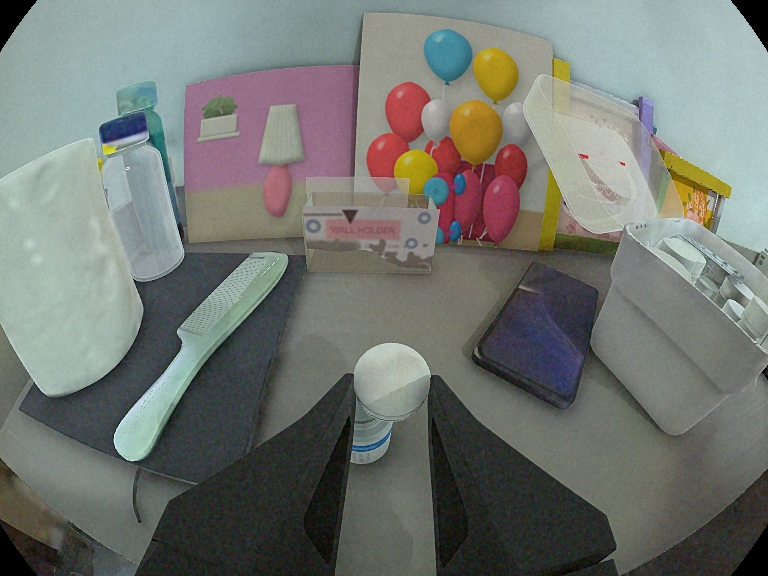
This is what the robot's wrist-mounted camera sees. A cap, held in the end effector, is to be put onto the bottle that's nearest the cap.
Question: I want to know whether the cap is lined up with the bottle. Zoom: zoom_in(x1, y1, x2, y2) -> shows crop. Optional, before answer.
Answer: zoom_in(270, 300, 470, 500)
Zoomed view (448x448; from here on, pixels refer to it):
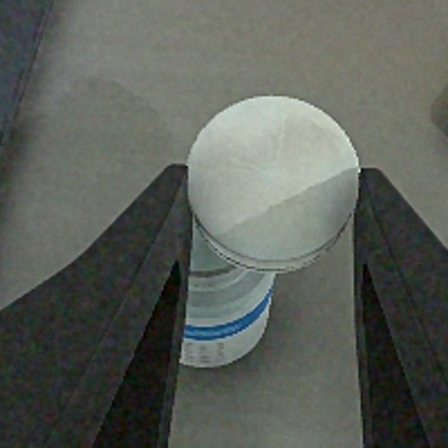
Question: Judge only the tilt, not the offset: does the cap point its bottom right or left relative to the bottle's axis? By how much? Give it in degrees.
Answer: right, 2°
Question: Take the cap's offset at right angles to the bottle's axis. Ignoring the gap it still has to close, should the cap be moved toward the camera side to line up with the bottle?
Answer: No
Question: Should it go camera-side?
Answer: No.
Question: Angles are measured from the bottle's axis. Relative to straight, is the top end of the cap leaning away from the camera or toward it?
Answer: It leans 21 degrees toward the camera.
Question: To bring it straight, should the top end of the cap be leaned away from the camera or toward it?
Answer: Lean it 21 degrees away from the camera.
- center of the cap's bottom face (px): (270,193)
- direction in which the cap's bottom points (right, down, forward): [-0.01, 0.52, 0.85]
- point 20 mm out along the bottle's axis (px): (201,164)
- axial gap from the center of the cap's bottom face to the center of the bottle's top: 14.8 mm
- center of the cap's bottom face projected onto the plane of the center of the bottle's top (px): (265,237)
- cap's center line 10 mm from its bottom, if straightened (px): (274,157)
